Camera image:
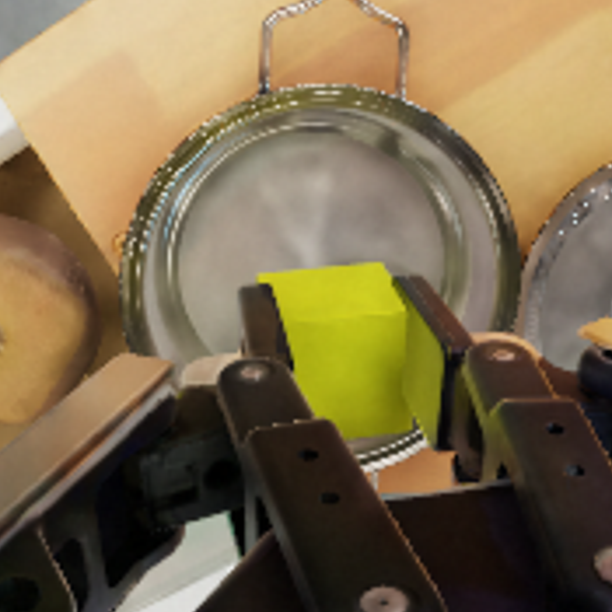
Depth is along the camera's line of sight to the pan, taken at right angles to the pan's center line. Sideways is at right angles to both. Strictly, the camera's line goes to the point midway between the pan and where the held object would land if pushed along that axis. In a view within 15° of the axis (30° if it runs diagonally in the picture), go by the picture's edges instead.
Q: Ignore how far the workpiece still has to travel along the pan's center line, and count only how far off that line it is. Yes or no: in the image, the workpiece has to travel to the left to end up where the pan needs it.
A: No
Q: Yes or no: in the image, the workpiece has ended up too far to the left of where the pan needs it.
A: Yes
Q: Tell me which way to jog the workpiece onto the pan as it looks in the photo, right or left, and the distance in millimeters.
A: Right, 4.2 millimeters
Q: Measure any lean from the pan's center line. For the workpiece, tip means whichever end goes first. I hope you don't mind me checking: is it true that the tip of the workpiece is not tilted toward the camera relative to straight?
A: No
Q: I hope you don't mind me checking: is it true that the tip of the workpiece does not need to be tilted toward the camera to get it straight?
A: Yes
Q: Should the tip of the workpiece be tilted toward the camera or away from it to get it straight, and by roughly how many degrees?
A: Away from the camera, 10°
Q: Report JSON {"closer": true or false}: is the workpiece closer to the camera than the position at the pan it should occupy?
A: {"closer": false}
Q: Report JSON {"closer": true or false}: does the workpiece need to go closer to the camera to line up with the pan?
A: {"closer": true}
